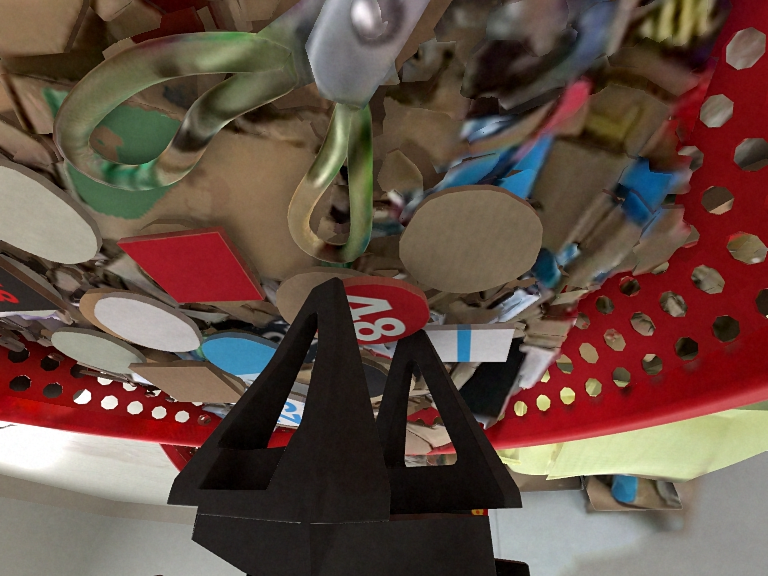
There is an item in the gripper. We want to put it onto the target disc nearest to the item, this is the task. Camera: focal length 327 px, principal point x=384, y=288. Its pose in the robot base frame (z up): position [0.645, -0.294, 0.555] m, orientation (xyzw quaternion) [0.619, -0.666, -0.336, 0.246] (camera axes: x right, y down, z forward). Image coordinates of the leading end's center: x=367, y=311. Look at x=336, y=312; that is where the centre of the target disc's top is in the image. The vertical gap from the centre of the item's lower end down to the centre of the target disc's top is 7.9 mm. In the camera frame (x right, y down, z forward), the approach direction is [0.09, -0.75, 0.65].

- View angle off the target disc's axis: 55°
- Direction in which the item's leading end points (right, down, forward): [-0.02, -0.83, 0.56]
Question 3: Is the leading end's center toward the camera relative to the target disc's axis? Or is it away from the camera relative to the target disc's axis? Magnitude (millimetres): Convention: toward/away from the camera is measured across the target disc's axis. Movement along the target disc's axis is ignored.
16.9 mm toward
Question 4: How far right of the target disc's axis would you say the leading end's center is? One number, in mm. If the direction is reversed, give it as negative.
14.5
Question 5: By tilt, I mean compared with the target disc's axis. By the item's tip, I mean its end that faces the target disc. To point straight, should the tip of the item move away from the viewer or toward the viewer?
away
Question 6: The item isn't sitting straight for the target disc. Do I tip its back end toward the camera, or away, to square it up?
Toward
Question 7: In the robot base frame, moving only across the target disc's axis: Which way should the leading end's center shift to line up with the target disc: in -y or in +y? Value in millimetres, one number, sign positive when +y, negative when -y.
18.9
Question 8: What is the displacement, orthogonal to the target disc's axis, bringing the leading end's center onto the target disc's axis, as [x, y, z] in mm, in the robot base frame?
[-11.8, 18.9, 0.0]
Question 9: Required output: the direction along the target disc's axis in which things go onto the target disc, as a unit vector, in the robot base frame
[0.00, 0.00, -1.00]
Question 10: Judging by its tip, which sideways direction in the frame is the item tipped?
Left
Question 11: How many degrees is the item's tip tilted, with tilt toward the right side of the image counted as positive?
-7°
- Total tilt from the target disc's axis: 9°
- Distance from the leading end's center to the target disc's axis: 22.3 mm
